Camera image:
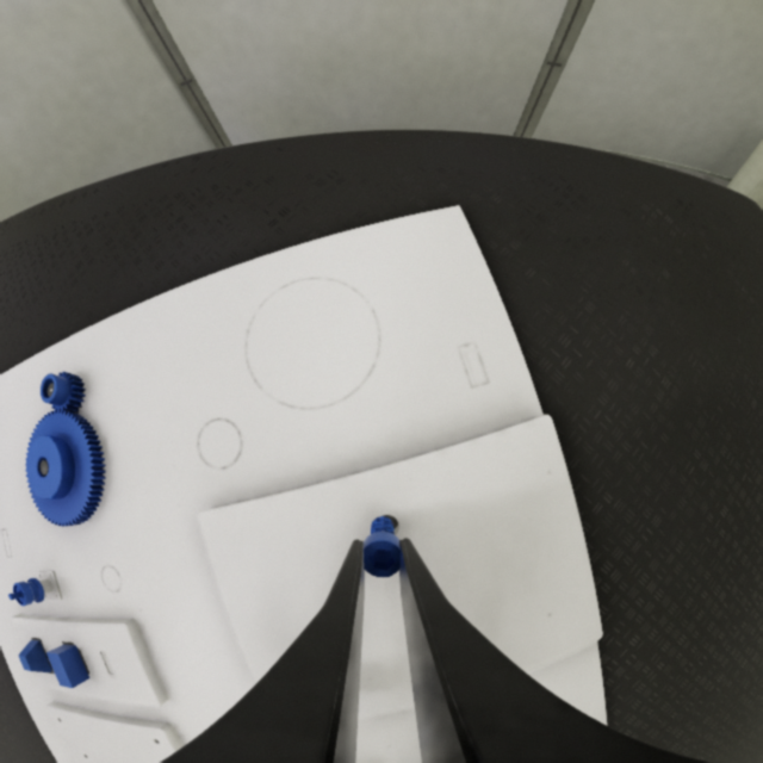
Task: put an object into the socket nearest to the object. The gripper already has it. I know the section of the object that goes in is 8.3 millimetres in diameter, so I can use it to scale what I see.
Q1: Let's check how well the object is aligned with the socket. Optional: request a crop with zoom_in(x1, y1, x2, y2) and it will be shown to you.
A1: zoom_in(330, 490, 450, 610)
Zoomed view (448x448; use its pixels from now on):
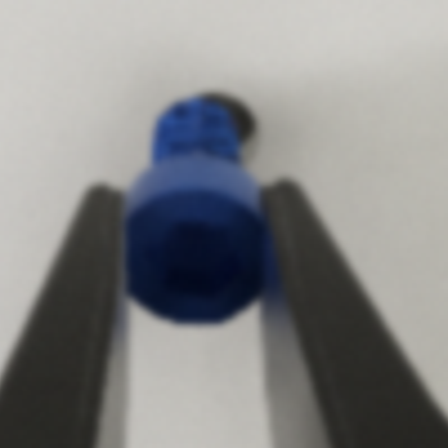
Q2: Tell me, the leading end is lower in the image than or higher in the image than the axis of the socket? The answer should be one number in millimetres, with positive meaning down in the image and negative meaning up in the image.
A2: -1
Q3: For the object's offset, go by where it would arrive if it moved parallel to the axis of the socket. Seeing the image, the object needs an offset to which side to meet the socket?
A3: The right
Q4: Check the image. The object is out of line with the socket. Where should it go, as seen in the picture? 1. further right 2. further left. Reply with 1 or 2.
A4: 1
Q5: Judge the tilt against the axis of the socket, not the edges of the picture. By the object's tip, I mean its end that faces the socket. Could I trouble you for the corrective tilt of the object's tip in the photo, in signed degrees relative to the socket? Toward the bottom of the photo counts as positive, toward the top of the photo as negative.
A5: +12°
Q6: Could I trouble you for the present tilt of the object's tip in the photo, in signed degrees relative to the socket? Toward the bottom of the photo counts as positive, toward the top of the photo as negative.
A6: -12°
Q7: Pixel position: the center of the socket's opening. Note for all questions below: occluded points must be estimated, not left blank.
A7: (212, 136)
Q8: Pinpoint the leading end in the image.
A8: (195, 134)
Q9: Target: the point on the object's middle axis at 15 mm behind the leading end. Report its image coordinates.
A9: (193, 196)
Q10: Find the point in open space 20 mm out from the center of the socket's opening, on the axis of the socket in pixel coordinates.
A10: (208, 173)
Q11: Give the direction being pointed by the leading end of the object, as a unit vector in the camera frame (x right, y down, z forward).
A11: [0.01, 0.00, 1.00]
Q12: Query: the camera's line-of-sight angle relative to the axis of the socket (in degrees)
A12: 10
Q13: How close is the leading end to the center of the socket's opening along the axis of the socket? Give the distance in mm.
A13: Hard to tell when looking along the axis: about 0 to 16 mm. A side view would help.
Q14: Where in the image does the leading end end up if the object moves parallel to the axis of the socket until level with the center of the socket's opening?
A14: (196, 128)
